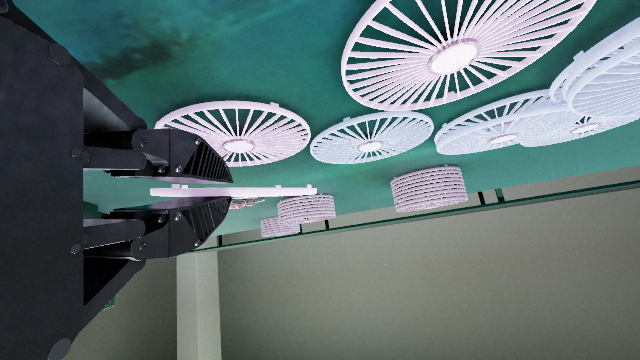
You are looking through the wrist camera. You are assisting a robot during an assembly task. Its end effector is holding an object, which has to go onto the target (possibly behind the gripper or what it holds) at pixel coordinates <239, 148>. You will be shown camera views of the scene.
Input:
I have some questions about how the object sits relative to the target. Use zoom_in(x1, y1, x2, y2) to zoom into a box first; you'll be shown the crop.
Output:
zoom_in(150, 80, 340, 270)
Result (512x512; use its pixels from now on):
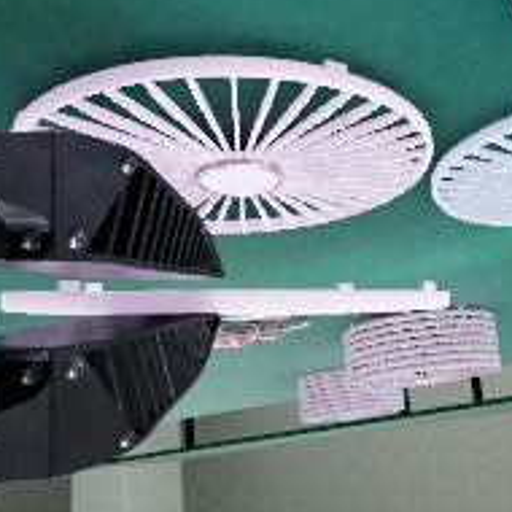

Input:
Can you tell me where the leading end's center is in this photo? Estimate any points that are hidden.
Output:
[244, 282]

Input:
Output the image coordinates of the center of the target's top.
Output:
[239, 183]

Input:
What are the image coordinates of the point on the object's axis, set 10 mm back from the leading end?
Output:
[243, 311]

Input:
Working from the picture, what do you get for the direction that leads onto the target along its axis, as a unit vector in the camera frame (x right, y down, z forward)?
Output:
[-0.13, -0.96, 0.23]

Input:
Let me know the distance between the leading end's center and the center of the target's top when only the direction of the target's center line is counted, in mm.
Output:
37.9

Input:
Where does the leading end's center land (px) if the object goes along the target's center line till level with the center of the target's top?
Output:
[237, 179]

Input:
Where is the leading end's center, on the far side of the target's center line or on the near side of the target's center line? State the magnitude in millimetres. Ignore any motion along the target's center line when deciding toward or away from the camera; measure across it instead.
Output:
Can't tell exactly from this view: somewhere between 9.0 mm to the near side and 3.0 mm to the far side. I'd look again from closer, or from another side.

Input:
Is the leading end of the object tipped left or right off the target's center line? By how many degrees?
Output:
3.9° right

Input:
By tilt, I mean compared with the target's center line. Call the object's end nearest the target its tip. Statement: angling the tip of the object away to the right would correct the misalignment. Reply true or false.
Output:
false

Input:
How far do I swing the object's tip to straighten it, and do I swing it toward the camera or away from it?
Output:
13.6°, away from the camera

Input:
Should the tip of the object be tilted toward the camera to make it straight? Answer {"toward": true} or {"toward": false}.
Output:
{"toward": false}

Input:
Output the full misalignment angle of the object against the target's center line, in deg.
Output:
14.2
